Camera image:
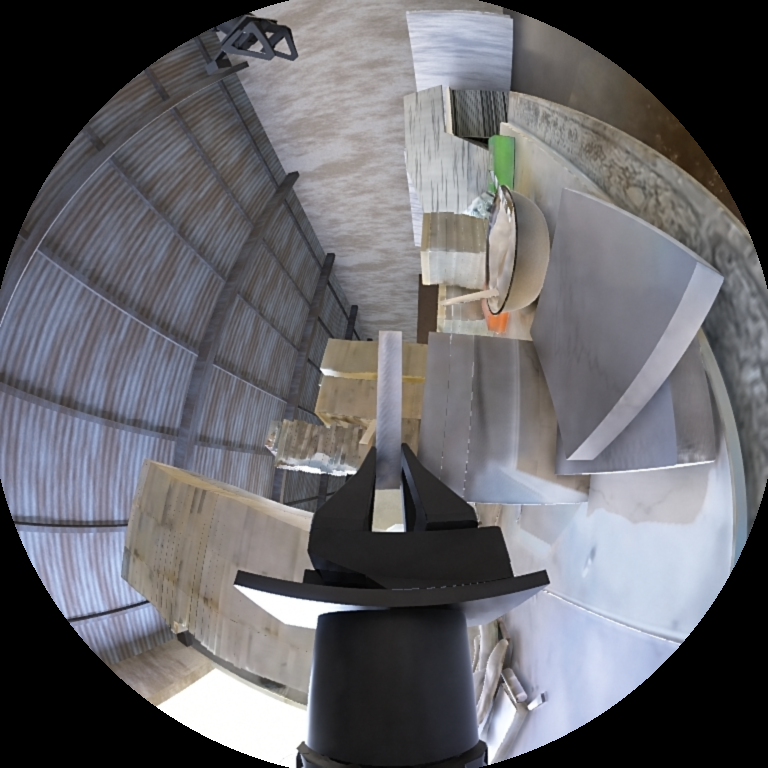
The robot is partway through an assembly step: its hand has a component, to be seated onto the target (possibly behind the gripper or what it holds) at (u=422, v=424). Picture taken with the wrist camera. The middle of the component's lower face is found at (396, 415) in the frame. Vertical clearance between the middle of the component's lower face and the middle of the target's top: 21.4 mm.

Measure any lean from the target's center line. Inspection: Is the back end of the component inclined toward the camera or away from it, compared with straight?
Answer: The back end is inclined 11° toward the camera.
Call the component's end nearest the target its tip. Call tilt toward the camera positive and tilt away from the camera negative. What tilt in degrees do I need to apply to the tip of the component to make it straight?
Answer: +11°
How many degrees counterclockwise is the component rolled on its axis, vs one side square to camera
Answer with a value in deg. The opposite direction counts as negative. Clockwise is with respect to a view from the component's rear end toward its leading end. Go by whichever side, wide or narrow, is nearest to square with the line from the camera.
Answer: 7
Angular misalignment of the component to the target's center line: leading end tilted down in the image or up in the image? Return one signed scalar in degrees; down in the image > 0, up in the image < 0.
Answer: -5
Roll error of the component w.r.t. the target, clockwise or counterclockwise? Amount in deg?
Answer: 3° clockwise
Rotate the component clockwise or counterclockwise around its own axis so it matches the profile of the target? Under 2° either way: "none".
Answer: counterclockwise
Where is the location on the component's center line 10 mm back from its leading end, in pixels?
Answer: (383, 415)
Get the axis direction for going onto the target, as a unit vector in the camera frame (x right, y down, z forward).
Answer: [0.98, 0.08, -0.18]
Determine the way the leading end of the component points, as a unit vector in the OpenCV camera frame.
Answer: [1.00, 0.03, 0.02]
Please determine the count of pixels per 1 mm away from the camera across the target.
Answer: 0.0
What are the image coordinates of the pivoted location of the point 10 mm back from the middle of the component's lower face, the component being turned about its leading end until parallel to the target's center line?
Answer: (383, 414)
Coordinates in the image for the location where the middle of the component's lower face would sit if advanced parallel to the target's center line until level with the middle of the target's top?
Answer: (423, 418)
